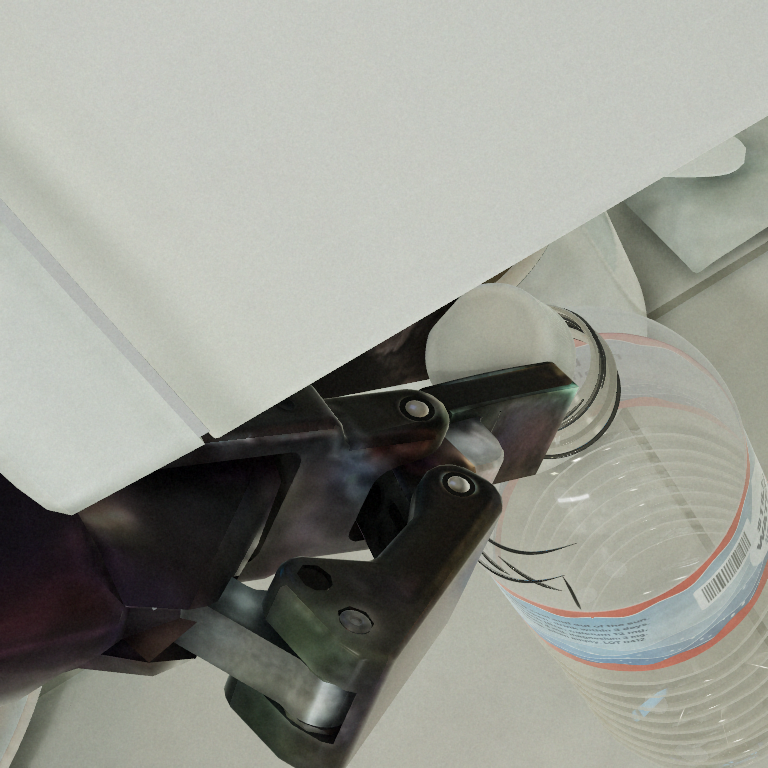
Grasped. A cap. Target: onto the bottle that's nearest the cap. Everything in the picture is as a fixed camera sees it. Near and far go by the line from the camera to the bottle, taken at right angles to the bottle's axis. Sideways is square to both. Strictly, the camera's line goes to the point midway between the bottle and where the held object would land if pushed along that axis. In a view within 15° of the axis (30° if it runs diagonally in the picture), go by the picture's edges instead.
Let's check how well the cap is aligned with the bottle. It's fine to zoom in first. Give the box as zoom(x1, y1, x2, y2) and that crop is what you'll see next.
zoom(350, 180, 650, 480)
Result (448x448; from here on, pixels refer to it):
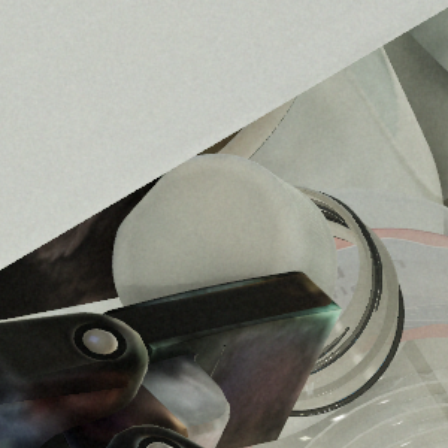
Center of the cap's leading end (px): [242, 276]
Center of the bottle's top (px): [274, 270]
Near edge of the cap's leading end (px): [290, 357]
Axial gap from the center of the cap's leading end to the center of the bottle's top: 2.9 mm
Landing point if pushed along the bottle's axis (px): [247, 285]
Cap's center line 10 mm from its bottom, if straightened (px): [223, 245]

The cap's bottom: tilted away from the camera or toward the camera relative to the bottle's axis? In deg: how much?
1 deg away
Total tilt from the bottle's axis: 11 deg
